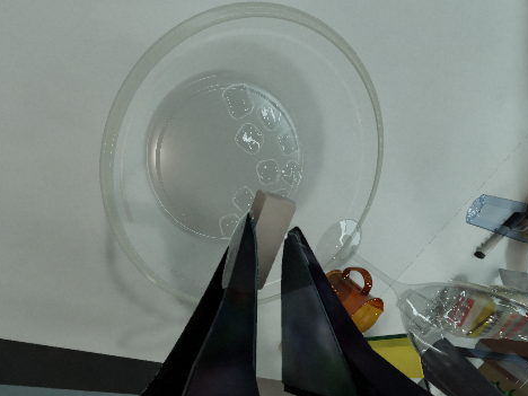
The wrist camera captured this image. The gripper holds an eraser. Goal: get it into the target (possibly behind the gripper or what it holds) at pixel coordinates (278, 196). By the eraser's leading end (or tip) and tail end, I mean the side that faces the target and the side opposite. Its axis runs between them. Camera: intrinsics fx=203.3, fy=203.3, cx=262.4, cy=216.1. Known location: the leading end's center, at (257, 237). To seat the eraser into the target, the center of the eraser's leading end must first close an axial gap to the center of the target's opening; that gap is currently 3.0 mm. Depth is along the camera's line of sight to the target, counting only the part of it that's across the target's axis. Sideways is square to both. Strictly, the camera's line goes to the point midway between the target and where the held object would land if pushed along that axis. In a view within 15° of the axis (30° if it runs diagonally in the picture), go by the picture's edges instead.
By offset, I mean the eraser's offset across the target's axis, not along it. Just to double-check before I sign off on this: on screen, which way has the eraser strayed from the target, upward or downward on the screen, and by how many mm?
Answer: Downward, 24 mm

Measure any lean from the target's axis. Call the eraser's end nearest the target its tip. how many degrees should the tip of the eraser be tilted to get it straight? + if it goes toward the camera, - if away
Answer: +3.9°

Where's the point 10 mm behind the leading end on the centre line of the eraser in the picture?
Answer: (263, 247)

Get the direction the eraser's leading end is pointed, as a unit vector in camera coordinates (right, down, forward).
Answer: [-0.34, -0.36, 0.87]

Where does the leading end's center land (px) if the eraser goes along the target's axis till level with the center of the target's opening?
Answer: (255, 235)

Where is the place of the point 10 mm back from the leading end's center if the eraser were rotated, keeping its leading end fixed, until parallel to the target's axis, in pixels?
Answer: (264, 247)
